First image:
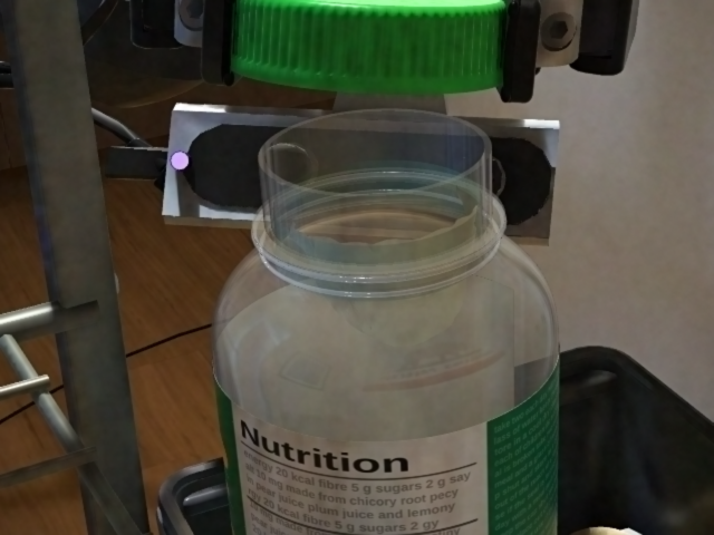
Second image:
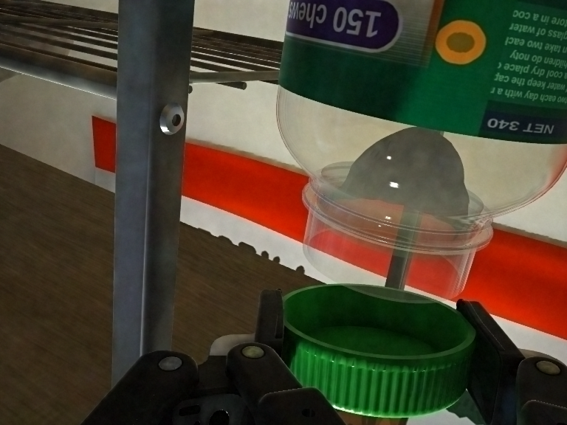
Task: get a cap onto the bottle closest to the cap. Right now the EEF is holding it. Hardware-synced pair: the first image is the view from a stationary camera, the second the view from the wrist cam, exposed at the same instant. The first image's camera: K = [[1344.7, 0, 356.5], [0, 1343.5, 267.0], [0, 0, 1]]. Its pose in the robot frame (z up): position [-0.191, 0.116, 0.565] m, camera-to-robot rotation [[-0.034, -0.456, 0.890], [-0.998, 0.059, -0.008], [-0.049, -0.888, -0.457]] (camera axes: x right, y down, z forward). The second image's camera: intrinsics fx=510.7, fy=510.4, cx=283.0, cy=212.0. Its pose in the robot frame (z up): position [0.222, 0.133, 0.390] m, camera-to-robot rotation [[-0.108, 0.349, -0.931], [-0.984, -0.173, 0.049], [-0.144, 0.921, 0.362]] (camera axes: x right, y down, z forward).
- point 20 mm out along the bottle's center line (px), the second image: (368, 315)
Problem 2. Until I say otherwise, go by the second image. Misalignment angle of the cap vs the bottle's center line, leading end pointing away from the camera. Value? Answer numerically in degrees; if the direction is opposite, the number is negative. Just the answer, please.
10
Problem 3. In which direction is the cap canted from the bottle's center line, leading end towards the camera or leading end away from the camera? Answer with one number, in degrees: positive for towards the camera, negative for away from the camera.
-10
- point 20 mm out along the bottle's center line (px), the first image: (370, 58)
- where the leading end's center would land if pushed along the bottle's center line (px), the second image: (382, 274)
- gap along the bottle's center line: 13.9 mm
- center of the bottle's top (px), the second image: (382, 260)
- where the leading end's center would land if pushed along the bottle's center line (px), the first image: (369, 132)
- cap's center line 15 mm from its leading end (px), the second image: (368, 360)
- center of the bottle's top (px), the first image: (374, 148)
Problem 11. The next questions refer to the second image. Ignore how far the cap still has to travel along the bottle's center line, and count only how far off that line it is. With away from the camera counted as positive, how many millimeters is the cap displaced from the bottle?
-9.4 mm
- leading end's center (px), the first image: (366, 72)
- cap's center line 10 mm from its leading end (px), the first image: (369, 25)
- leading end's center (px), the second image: (372, 314)
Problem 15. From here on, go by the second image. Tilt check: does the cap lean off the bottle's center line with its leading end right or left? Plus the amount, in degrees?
left, 8 degrees
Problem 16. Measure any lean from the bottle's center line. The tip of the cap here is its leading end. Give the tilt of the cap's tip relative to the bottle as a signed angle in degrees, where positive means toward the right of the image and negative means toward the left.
-8°
